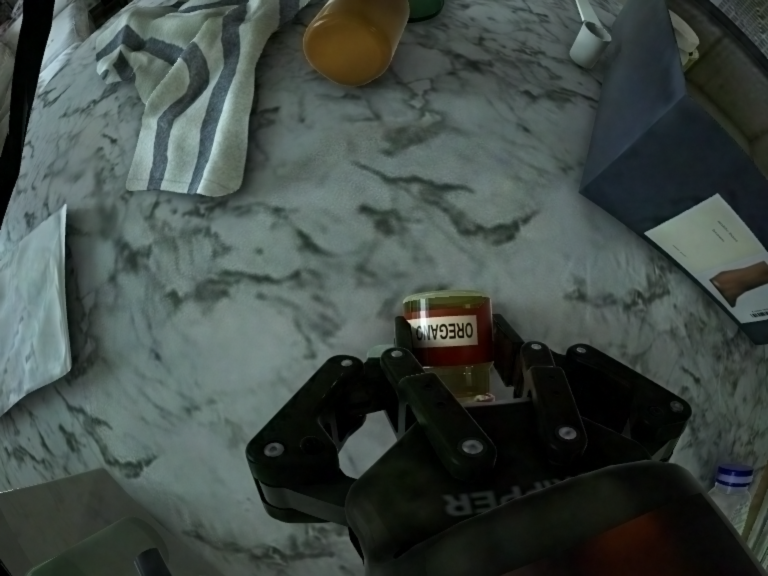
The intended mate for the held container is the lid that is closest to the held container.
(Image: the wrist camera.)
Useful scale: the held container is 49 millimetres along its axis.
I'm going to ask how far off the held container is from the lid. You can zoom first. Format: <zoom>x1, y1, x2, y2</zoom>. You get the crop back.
<zoom>390, 270, 540, 420</zoom>
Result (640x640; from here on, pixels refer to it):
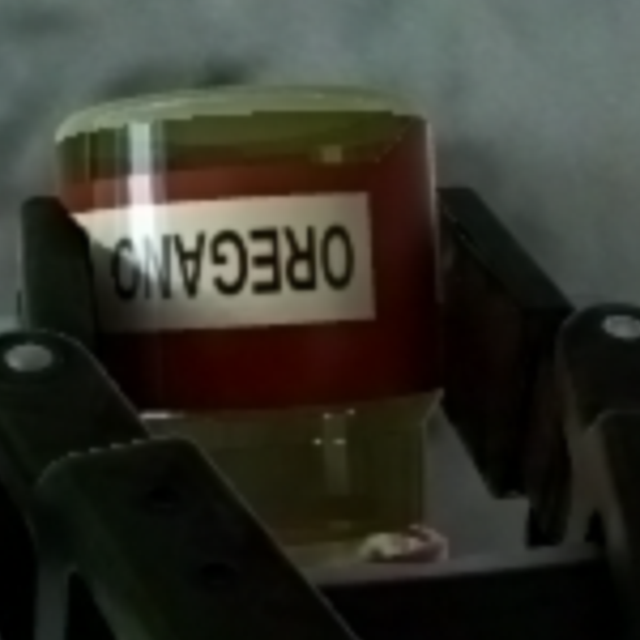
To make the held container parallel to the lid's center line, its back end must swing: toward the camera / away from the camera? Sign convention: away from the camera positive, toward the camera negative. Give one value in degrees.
+2
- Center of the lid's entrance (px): (257, 544)
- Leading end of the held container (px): (257, 520)
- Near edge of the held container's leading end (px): (257, 550)
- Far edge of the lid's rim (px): (256, 522)
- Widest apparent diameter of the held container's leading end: 342 px
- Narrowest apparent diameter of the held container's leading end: 53 px
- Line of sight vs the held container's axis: 81 degrees
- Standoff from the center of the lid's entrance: 2.5 mm
